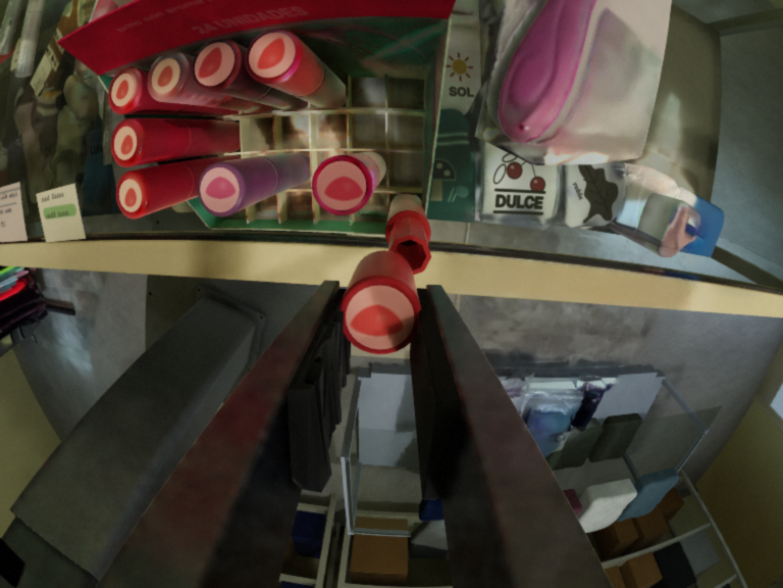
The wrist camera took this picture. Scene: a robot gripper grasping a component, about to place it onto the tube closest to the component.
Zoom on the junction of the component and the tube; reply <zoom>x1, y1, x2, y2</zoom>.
<zoom>260, 220, 450, 410</zoom>
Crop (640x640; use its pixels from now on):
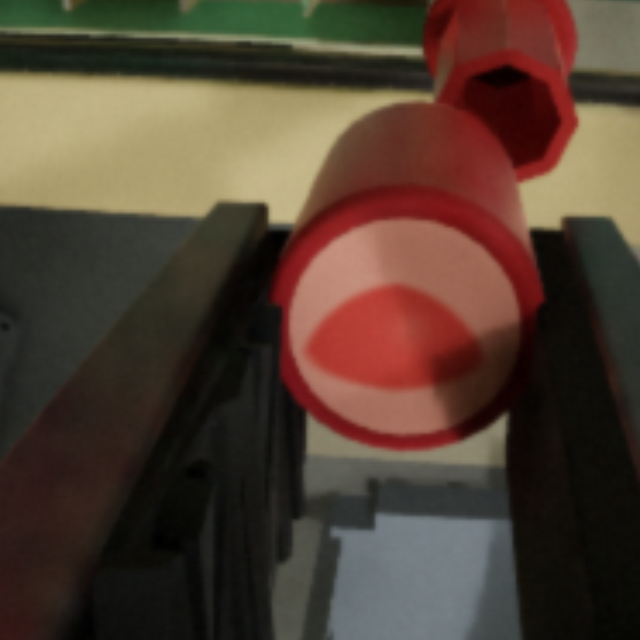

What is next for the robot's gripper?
Tilt the component's rear end 7° away from the camera, pivoting on its leading end. Shift the component 7.1 mm right and 5.3 mm toward the camera. Then guide it straight on.

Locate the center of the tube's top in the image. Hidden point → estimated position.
(504, 120)

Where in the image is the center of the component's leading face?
(417, 199)

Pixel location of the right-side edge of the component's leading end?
(518, 203)

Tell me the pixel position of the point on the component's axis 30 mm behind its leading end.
(404, 329)

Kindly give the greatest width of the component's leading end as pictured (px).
202 px

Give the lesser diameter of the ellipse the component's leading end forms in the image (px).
194 px

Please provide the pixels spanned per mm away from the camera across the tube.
10.9

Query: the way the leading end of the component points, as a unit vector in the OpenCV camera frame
[0.00, -0.30, 0.96]

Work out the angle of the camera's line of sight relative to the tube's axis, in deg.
18°

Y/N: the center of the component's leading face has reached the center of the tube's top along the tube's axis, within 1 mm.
No

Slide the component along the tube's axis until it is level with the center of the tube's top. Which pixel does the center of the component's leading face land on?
(421, 172)
